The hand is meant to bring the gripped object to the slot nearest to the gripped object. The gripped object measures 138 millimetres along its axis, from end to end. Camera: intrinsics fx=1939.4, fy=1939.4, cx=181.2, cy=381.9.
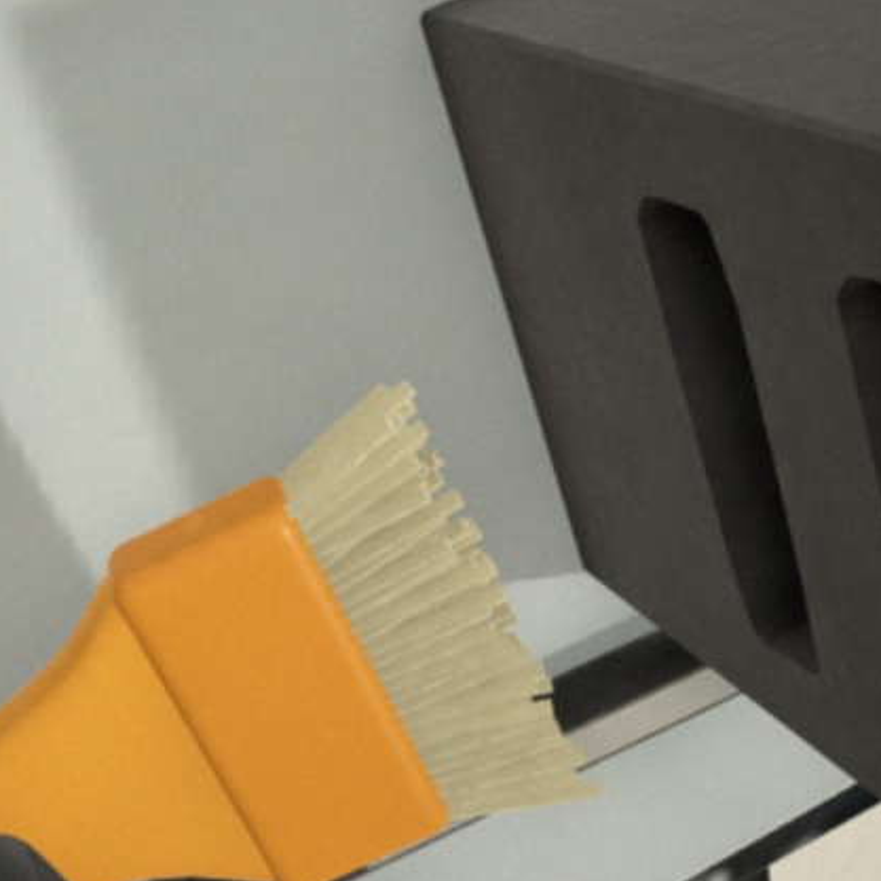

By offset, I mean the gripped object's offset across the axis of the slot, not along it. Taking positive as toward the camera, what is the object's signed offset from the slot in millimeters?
-2 mm
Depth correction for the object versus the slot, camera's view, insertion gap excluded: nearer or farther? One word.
nearer
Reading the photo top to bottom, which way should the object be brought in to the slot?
Toward the top
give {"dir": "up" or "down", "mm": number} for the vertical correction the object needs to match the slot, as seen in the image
{"dir": "up", "mm": 2}
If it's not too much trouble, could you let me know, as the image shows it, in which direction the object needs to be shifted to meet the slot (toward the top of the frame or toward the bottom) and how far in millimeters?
Toward the top of the frame, 2 mm
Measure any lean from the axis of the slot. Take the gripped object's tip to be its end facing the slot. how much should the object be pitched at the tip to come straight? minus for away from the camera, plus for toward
-15°
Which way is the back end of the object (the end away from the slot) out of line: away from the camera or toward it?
Away from the camera
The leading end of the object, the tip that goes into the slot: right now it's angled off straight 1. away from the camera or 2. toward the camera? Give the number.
2
